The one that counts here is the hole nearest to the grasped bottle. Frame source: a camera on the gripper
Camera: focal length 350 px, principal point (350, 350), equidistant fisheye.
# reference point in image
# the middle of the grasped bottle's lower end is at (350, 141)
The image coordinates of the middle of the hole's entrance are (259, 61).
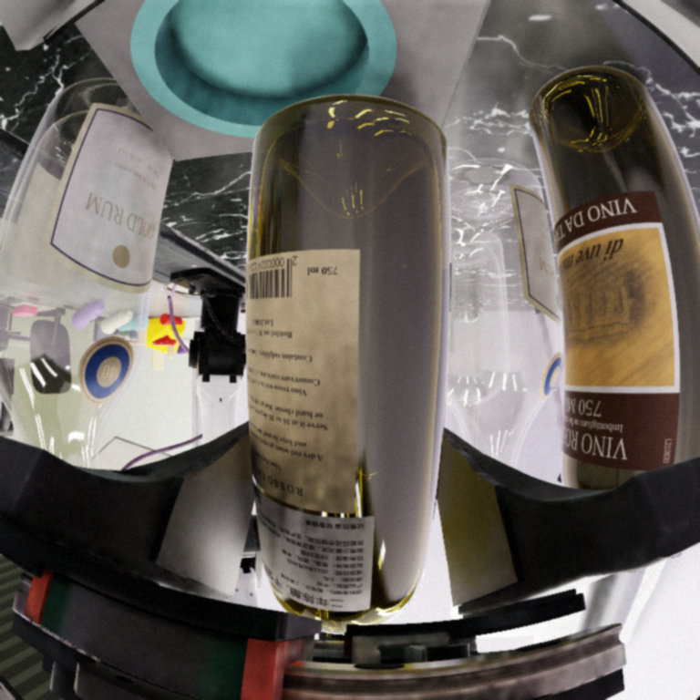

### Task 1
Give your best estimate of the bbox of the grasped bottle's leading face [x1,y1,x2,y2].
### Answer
[260, 90, 441, 174]
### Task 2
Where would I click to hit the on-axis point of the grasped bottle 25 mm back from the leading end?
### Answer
(349, 197)
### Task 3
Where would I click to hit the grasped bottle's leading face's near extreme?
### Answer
(371, 91)
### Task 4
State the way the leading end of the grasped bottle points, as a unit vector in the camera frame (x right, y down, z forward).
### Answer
[0.02, -0.99, -0.11]
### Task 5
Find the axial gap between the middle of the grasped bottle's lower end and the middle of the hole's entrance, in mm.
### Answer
14.5 mm
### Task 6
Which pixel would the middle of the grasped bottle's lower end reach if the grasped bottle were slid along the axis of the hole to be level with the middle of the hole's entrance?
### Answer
(351, 116)
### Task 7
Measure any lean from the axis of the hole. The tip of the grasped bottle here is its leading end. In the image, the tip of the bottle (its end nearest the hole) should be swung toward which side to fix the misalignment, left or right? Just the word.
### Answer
right
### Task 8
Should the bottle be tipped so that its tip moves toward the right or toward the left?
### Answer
Its tip should move toward the right.
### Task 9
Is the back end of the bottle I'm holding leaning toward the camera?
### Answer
No.
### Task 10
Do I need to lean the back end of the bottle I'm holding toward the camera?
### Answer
Yes.
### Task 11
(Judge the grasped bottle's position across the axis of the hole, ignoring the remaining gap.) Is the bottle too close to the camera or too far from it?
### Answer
Too far
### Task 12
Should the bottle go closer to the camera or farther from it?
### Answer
Closer
